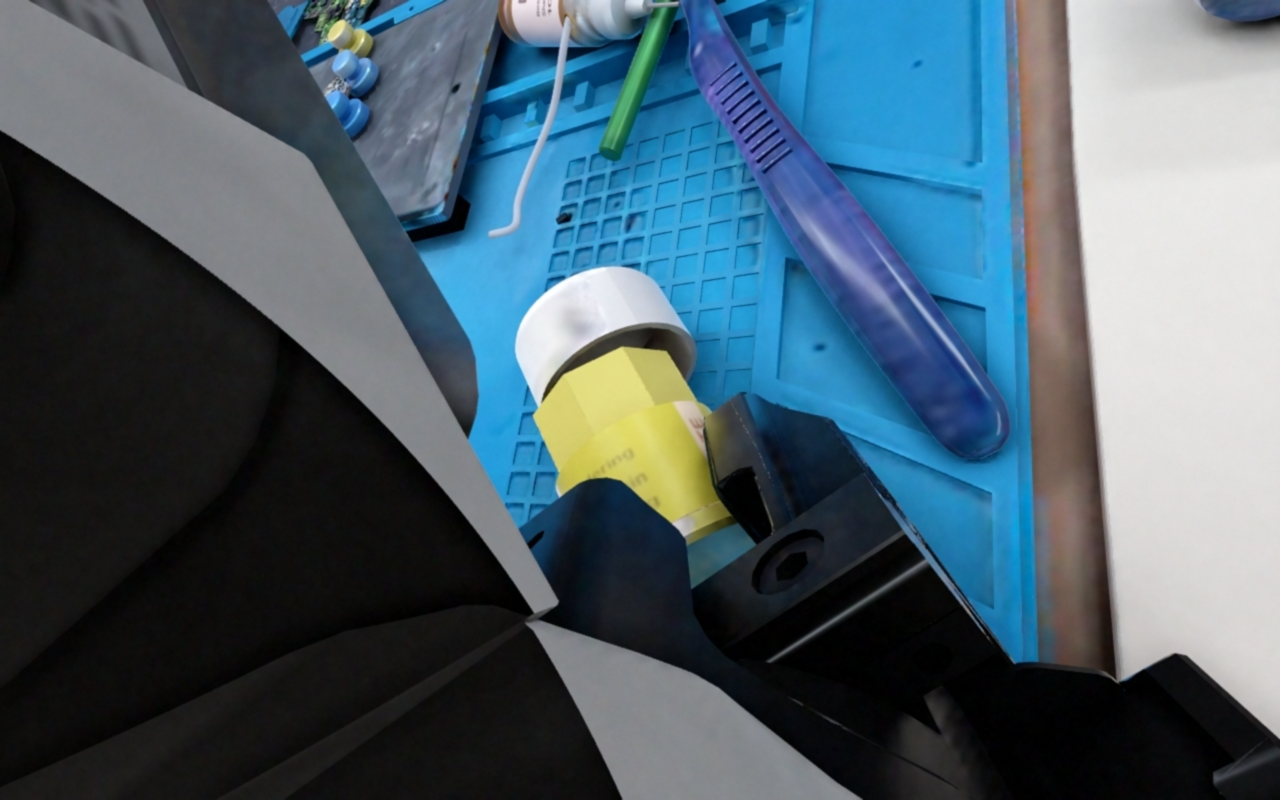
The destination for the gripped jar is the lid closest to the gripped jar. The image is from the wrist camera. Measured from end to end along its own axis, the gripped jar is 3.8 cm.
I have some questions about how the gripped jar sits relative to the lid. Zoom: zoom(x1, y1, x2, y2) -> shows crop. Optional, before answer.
zoom(420, 300, 760, 640)
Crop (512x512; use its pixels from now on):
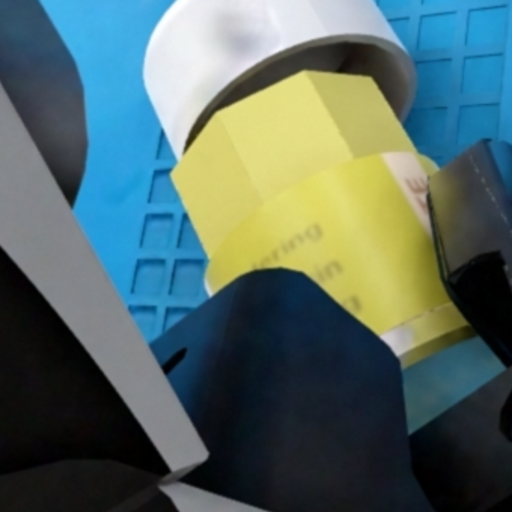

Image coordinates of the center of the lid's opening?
(303, 127)

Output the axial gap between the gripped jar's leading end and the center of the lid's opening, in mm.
2.8

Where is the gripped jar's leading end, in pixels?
(278, 146)

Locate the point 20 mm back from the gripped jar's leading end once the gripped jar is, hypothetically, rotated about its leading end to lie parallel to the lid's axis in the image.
(342, 268)

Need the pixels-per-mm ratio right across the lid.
7.4

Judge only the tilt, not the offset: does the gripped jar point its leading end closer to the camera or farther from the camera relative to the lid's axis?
Closer

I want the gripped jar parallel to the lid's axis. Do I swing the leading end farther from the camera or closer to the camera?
Farther

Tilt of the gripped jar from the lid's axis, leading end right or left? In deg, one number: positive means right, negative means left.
-1

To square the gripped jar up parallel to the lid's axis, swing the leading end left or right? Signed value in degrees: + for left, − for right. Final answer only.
-1

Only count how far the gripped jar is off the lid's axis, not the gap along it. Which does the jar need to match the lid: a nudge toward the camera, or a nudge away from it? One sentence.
It needs a nudge away from the camera.

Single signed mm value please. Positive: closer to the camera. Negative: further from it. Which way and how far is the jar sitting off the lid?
3.0

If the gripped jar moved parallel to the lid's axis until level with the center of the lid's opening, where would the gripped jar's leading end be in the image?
(271, 130)

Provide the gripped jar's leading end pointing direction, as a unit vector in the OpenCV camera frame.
[-0.44, -0.77, 0.46]

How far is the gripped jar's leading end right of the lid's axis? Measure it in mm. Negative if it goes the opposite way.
-4.1
